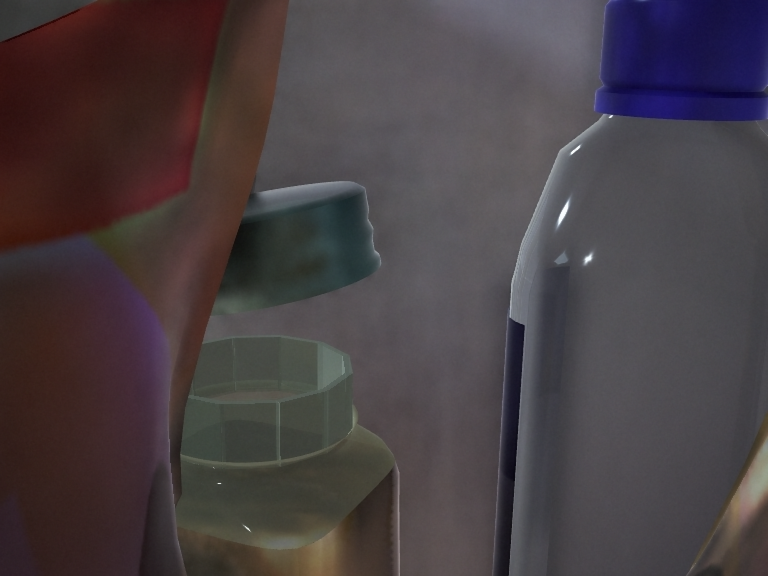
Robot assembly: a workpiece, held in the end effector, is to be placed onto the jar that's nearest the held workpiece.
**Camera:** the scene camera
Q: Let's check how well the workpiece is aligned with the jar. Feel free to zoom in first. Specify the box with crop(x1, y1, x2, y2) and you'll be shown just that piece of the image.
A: crop(10, 70, 450, 510)
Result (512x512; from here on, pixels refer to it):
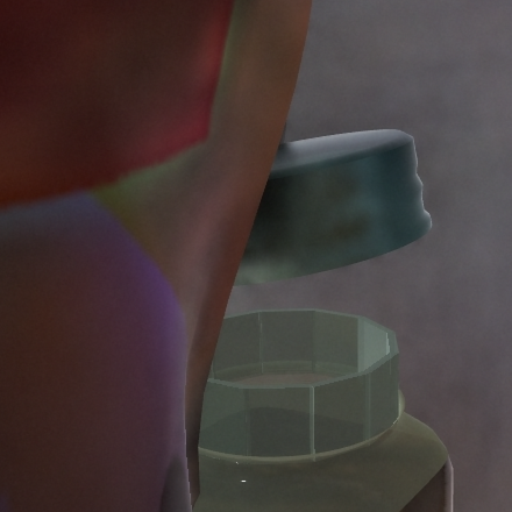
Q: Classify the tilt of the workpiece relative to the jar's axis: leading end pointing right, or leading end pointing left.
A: Right
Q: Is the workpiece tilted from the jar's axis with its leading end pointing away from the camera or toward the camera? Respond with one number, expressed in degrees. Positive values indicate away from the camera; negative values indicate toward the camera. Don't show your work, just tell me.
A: -3.7
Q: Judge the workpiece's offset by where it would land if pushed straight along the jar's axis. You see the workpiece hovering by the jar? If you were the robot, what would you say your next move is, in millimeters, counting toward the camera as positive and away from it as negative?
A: +6 mm
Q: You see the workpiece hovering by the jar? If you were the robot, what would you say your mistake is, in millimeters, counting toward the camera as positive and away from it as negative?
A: -6 mm
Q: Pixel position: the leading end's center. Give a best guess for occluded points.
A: (301, 248)
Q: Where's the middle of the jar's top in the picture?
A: (283, 344)
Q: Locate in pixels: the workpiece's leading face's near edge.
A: (302, 278)
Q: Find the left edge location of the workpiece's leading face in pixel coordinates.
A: (168, 275)
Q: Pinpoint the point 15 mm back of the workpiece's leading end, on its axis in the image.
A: (283, 162)
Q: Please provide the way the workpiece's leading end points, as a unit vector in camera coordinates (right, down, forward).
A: [0.17, 0.96, 0.22]
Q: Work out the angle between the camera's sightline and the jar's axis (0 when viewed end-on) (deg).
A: 70.0°
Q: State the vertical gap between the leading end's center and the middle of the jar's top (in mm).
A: 15 mm
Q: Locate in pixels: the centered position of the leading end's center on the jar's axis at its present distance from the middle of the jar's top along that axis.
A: (281, 258)
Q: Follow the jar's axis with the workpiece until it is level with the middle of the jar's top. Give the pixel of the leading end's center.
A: (303, 331)
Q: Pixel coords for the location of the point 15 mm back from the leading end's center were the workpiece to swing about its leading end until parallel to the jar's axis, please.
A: (300, 161)
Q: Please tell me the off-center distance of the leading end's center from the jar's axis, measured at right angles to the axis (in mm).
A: 7 mm
